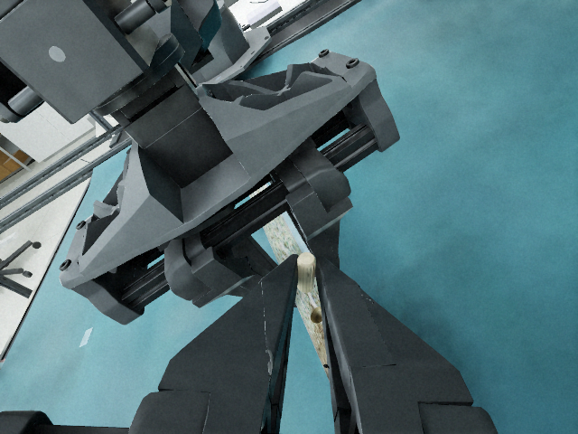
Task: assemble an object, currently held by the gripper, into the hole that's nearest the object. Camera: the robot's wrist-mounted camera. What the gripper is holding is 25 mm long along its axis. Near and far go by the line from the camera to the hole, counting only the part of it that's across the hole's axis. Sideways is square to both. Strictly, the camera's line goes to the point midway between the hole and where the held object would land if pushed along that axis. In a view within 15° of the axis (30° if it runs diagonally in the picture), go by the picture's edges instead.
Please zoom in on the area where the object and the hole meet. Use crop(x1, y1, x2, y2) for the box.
crop(240, 250, 340, 350)
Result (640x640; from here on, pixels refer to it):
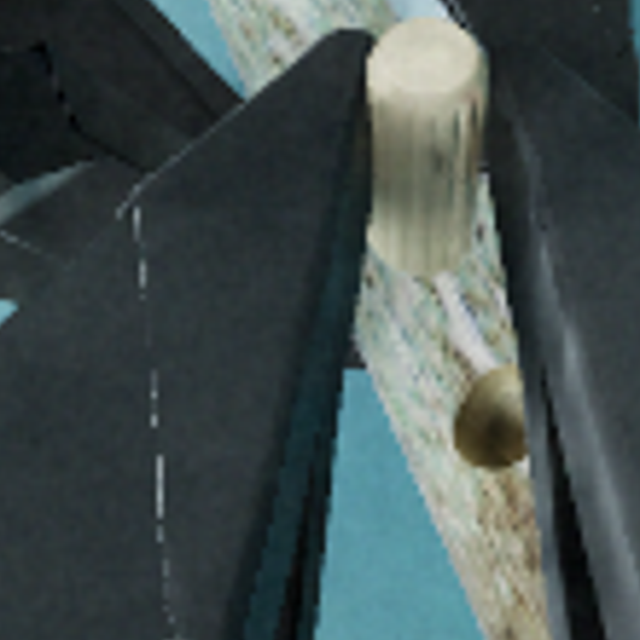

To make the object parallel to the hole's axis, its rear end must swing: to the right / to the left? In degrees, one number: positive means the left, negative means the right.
20

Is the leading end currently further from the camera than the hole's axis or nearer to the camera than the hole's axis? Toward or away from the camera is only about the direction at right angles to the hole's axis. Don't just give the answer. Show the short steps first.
Leading end at (420, 241), hole at (499, 416)
Gap along the axis ≈ 13.8 mm
Pushed straight in, it lands at (497, 326)
Its miss has a component of 66.8 px further from the camera
Scale that way ≈ 10.93 px/mm
Offset = 66.8 / 10.93 = 6.1 mm
Answer: further

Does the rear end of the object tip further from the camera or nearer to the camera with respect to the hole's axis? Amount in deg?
nearer, 18°
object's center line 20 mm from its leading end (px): (427, 92)
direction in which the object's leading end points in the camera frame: [0.02, 0.66, 0.75]
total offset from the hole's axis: 7.6 mm
